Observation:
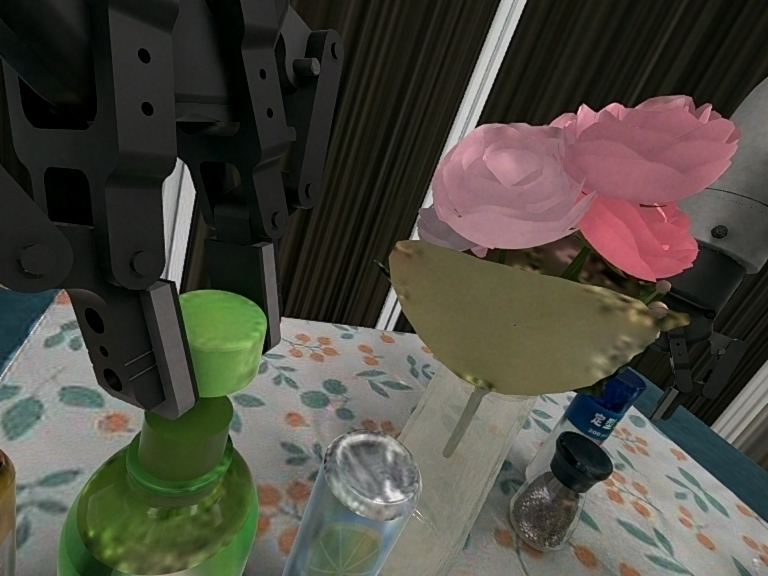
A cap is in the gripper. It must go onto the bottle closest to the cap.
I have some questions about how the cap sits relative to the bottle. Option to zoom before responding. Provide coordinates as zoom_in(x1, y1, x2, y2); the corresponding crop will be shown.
zoom_in(30, 280, 260, 510)
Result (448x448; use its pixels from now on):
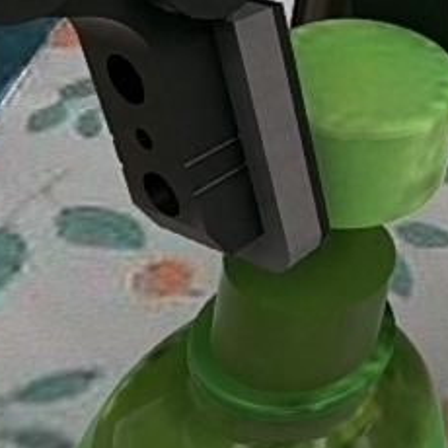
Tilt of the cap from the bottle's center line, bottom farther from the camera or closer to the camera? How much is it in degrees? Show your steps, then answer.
Bottom at [350, 160]
10 mm back along its center line: [357, 110]
If it were straight, that would be at [361, 107]
The difference has a component of 3.1 px closer to the camera
At about 3.73 px/mm, that's 3.1 / 3.73 = 0.8 mm
Its rear end leans asin(0.8 / 10) = 5° that way, so its bottom points farther from the camera
Final answer: 5 degrees farther
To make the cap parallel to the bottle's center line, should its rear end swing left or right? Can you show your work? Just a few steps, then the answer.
Bottom at [350, 160]
10 mm back along its center line: [357, 110]
If it were straight, that would be at [361, 107]
The difference has a component of 3.4 px left
At about 7.04 px/mm, that's 3.4 / 7.04 = 0.5 mm
Its rear end leans asin(0.5 / 10) = 3° that way, so its bottom points right
Final answer: Right
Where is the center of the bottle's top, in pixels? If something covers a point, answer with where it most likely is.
[313, 252]
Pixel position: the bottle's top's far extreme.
[325, 200]
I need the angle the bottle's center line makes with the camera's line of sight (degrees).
47
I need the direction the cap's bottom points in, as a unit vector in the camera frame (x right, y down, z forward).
[-0.31, 0.84, 0.46]
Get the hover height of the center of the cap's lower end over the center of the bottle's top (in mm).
19.1
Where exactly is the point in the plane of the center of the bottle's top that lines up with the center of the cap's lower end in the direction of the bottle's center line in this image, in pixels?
[330, 252]
